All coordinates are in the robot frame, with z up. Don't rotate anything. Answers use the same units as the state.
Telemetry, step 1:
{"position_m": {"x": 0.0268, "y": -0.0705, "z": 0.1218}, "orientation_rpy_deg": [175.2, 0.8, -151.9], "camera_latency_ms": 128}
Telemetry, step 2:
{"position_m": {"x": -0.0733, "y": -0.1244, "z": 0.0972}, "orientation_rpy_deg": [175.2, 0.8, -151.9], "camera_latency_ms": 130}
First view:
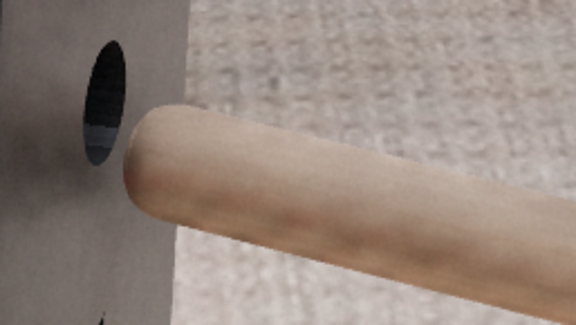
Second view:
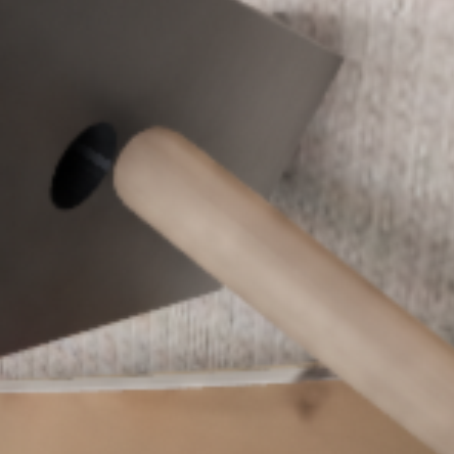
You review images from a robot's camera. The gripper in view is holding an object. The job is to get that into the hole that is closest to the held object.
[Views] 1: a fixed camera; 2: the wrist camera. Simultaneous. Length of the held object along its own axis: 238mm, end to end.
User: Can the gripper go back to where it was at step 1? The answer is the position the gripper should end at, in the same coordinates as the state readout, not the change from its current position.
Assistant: {"x": 0.0268, "y": -0.0705, "z": 0.1218}
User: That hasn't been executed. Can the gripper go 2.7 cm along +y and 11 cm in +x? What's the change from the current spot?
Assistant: {"x": 0.1100, "y": 0.0270, "z": 0.0000}
